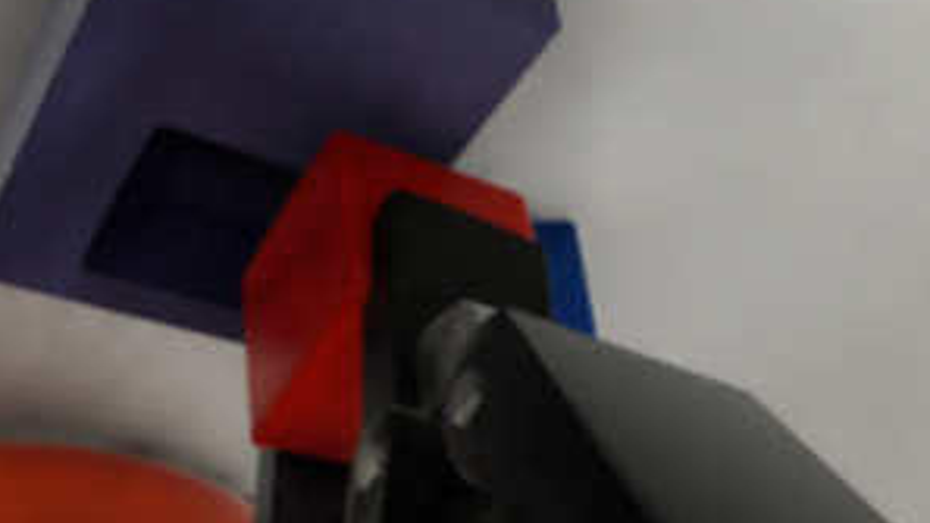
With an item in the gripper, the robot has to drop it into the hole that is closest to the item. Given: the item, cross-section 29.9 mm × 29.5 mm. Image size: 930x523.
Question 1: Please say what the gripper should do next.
Swing the item's tail end 3 degrees to the left and 6 degrees further from the camera, pivoting on its leading end. Shift the item 21.4 mm to the left and 3.8 mm further from the camera. Then guide it straight in.
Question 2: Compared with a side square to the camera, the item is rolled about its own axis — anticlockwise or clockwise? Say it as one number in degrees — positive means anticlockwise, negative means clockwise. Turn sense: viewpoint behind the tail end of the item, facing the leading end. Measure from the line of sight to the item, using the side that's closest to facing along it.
-34
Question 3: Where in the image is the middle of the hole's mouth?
(223, 231)
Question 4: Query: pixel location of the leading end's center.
(380, 235)
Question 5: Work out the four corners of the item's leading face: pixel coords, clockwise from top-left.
(332, 122), (527, 192), (421, 330), (236, 277)
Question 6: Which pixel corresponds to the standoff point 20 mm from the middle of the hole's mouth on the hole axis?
(221, 348)
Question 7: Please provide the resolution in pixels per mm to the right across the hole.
7.4
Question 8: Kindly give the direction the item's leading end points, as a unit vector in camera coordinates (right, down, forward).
[-0.17, -0.74, 0.66]
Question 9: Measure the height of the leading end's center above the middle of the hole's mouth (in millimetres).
4.3 mm
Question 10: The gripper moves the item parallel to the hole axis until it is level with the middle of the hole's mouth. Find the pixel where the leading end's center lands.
(379, 212)
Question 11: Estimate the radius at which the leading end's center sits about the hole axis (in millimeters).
21.7 mm
